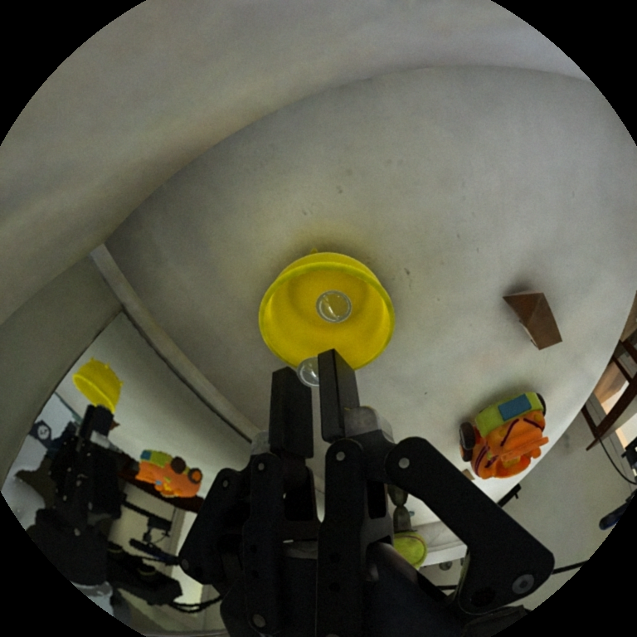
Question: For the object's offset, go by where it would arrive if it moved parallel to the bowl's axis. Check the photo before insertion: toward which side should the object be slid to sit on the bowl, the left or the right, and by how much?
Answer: The right, 2.6 mm
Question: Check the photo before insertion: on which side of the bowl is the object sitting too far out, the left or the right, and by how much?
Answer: The left, 2.6 mm
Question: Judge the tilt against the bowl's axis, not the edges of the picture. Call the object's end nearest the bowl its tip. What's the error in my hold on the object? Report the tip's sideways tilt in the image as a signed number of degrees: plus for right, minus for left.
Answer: -4°
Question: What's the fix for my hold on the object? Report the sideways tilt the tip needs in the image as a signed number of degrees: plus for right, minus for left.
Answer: 4°
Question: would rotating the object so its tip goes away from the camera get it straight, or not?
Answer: yes
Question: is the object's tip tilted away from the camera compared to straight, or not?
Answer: no
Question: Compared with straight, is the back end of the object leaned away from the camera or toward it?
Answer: Away from the camera
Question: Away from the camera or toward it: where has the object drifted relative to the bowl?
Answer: Away from it
